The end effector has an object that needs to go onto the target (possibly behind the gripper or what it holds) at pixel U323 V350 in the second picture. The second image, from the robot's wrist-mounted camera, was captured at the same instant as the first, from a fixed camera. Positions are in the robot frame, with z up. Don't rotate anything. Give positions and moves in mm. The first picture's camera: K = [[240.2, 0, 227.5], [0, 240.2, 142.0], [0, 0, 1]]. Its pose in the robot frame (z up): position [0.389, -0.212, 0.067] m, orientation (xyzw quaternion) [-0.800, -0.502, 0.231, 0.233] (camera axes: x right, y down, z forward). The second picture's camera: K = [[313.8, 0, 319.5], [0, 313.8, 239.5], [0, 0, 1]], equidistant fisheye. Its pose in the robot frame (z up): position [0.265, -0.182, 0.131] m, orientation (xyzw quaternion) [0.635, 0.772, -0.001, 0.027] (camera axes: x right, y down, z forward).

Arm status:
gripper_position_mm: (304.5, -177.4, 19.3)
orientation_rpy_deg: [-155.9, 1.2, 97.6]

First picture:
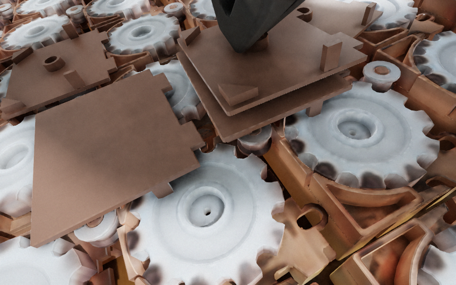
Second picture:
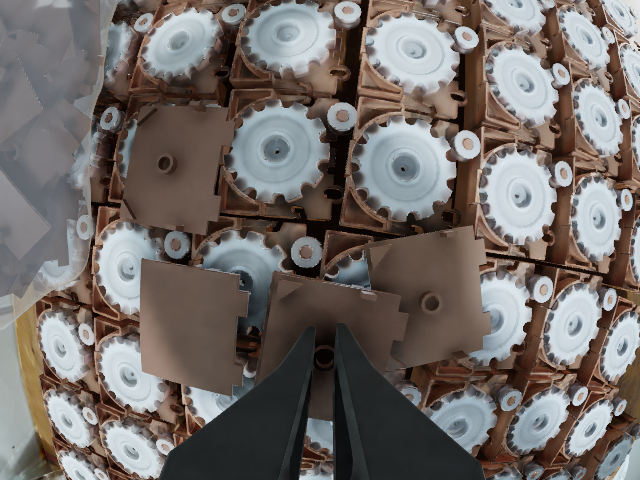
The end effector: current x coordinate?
304.5

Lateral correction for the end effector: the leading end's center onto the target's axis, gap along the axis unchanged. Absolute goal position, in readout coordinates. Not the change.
(305.0, -180.3, 19.3)
